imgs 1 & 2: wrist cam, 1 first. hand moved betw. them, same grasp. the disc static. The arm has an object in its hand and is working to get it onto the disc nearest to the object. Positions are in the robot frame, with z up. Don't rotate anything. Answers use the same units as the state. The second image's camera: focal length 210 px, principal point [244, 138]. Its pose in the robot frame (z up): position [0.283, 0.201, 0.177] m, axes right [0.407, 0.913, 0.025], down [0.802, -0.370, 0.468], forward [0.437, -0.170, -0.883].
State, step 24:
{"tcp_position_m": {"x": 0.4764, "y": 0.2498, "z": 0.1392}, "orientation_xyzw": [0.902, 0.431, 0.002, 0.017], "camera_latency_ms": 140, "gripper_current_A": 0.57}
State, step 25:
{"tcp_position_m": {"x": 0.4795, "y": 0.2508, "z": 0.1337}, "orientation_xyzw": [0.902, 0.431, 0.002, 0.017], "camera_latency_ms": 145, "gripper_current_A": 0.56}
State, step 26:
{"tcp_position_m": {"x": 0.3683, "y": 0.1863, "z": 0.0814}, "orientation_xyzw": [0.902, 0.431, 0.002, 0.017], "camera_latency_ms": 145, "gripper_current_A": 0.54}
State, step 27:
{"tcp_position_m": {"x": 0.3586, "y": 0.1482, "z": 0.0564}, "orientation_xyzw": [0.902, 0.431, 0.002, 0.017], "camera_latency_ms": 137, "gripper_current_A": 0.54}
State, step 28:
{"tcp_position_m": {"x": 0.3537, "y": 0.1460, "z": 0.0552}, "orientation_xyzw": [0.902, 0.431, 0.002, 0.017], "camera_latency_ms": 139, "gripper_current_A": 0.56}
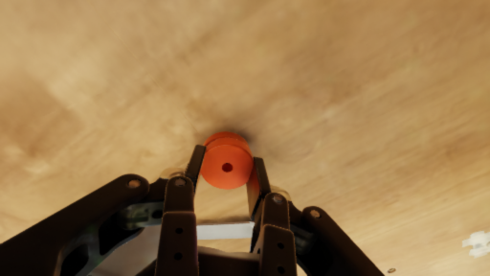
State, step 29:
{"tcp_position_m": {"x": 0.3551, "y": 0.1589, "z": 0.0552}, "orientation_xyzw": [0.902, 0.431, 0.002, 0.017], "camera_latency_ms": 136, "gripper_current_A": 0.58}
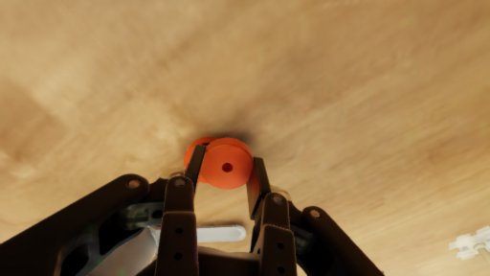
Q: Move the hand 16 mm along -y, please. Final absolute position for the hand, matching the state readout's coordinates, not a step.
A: {"x": 0.3551, "y": 0.1429, "z": 0.0552}
